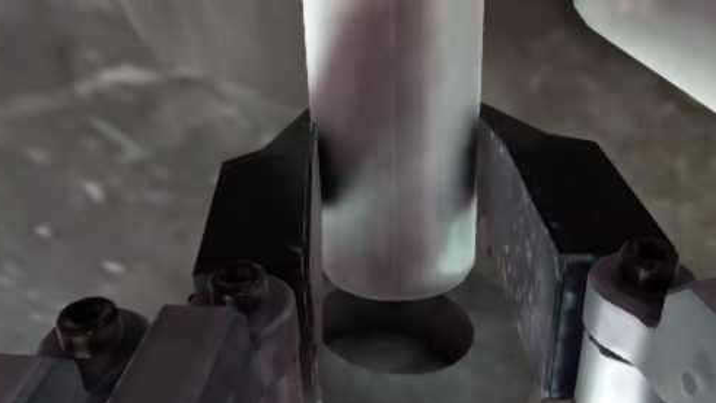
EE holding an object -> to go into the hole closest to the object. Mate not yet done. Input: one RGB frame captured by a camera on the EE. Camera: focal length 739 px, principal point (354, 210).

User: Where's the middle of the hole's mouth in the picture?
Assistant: (393, 322)
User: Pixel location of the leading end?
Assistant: (396, 262)
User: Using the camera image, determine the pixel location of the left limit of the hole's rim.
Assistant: (313, 312)
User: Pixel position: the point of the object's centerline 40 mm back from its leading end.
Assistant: (393, 37)
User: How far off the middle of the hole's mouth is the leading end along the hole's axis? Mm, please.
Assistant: 9 mm
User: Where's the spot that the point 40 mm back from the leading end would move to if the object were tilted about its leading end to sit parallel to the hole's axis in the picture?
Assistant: (423, 39)
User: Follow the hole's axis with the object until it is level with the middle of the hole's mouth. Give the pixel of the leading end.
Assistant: (391, 302)
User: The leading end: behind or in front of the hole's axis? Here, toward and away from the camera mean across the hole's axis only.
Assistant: Behind
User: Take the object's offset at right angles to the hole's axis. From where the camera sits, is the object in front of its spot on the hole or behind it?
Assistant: behind
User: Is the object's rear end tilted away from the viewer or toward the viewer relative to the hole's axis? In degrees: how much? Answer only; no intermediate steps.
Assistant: Away, 1°
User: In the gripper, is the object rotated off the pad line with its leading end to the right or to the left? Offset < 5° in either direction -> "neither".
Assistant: neither
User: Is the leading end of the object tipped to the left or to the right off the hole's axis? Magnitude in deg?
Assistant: Right, 7°
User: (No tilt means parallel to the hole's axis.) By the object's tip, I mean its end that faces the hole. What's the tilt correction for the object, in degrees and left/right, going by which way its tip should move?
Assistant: 7° left
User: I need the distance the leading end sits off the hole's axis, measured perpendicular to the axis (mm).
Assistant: 6 mm
